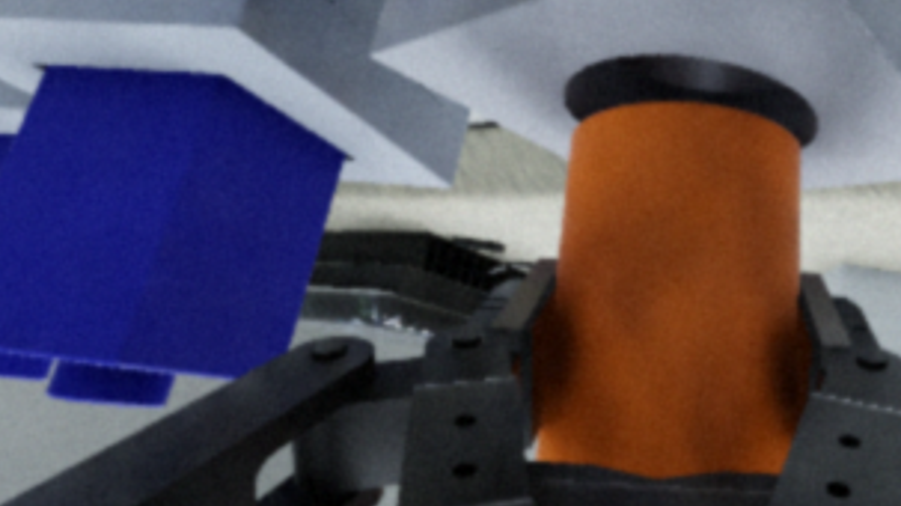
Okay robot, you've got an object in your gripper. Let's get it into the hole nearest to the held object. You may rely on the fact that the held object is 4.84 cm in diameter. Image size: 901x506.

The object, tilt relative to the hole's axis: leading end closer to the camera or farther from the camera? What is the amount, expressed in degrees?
1° closer
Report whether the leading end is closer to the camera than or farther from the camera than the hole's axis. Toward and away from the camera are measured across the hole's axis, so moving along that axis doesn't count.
Farther
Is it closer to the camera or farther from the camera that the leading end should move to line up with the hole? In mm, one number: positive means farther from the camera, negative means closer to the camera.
-4.9
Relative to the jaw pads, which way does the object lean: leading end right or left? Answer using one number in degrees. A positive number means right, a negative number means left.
0
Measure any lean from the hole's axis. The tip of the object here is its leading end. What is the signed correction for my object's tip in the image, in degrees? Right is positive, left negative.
4°
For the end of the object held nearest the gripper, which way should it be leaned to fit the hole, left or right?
left
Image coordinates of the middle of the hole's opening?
x=690, y=119
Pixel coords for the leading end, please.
x=686, y=148
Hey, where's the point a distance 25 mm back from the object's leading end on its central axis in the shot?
x=679, y=264
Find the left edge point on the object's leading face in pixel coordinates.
x=571, y=140
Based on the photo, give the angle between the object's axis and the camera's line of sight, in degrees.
69
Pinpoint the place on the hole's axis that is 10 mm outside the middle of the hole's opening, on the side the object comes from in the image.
x=683, y=163
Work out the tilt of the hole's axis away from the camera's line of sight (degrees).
66
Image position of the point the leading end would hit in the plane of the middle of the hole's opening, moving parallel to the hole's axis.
x=689, y=128
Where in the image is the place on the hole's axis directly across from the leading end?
x=687, y=139
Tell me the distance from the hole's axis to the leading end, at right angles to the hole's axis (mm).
4.9
